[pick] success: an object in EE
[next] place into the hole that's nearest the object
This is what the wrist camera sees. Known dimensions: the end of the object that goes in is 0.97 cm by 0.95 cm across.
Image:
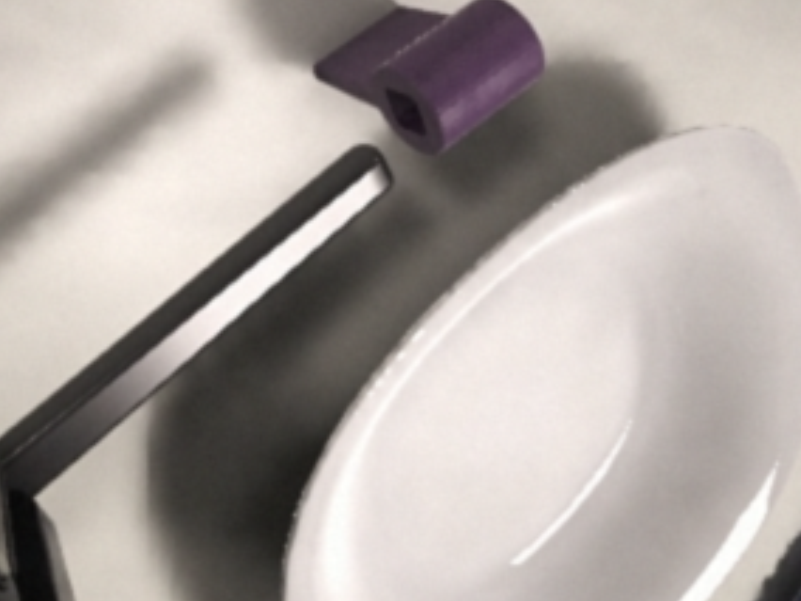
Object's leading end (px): (381, 158)
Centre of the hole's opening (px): (405, 112)
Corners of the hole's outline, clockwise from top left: (382, 85), (415, 98), (429, 139), (397, 125)
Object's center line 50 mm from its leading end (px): (192, 316)
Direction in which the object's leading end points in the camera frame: [0.76, -0.61, 0.21]
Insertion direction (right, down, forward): [0.79, -0.56, 0.25]
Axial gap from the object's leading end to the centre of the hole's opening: 11.3 mm
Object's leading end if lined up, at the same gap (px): (365, 142)
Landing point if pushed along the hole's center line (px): (422, 128)
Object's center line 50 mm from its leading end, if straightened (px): (185, 304)
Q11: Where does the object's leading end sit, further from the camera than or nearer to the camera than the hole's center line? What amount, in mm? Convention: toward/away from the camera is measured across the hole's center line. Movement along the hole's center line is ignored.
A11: Nearer, 1.5 mm
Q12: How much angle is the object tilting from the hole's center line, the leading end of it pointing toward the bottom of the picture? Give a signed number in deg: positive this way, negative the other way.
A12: -3.0
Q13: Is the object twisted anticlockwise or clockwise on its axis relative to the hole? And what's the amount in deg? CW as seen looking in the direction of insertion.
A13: Can't tell exactly from this view: probably between 3.0° clockwise and 25.0° anticlockwise. A closer look or another angle would help.
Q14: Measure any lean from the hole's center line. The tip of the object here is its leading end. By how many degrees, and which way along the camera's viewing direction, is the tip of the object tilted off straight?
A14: 2.5° toward the camera
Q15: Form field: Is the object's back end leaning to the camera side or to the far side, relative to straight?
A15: The back end leans 2.5° to the far side.
